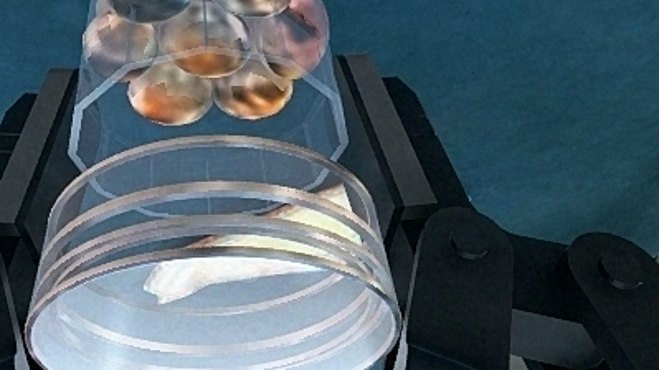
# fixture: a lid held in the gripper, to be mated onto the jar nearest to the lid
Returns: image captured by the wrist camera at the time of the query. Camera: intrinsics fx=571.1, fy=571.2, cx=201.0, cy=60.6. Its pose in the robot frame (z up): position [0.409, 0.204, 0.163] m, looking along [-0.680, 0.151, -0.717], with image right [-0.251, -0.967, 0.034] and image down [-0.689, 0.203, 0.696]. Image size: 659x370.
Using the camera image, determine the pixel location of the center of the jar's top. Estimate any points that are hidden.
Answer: [208, 148]

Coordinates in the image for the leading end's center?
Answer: [212, 238]

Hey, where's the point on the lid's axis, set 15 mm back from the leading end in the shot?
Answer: [216, 327]

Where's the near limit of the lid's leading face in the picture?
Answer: [206, 133]

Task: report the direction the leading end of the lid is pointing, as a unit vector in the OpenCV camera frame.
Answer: [-0.02, -0.67, 0.74]

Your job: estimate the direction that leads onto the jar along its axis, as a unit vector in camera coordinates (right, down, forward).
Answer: [-0.03, -0.70, 0.72]

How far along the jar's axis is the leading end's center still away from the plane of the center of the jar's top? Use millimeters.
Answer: 12.3 mm

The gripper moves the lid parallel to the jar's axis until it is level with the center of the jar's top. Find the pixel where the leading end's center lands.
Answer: [209, 177]

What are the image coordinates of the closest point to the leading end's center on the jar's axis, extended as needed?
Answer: [211, 210]

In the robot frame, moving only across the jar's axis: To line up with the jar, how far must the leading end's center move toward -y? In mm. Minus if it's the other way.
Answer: 2.0

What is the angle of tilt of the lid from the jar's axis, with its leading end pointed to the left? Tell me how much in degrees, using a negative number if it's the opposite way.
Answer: 0

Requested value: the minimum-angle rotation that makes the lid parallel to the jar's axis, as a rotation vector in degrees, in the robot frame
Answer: [0, -2, 0]

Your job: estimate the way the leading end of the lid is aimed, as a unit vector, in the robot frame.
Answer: [-0.03, 0.00, -1.00]

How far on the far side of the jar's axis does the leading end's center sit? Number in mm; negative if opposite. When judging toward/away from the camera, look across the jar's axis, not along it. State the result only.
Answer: 8.9

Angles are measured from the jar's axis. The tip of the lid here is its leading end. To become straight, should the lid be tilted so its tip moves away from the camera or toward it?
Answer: It should be tilted so its tip moves toward the camera.

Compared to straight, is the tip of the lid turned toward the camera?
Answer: No

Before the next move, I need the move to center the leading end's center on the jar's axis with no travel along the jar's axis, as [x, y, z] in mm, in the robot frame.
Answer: [8.7, -2.0, 0.0]
